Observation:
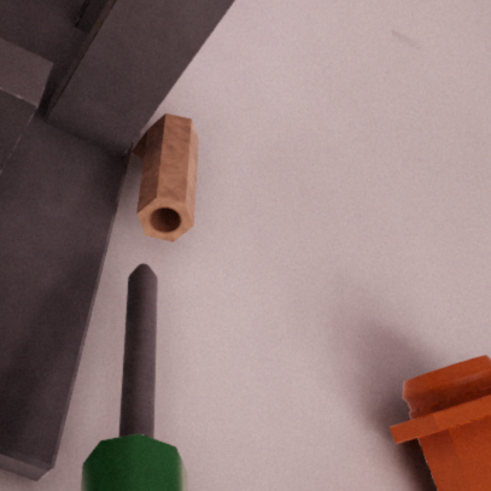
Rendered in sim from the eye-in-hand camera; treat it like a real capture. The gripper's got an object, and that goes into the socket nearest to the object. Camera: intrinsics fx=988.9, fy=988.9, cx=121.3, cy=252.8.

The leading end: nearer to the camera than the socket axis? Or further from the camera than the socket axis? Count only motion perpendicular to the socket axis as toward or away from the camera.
Further
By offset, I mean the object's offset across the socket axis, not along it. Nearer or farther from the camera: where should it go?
nearer
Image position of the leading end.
(143,267)
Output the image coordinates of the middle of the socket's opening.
(165,220)
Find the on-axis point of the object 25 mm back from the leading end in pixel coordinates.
(139,356)
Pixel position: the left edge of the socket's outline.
(149,218)
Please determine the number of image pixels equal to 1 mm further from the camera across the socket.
3.7
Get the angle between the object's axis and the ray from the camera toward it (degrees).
41°
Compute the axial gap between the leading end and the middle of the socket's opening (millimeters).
14 mm
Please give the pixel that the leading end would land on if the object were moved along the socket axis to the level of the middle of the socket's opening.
(148,226)
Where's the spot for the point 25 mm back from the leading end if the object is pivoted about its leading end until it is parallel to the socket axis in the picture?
(133,354)
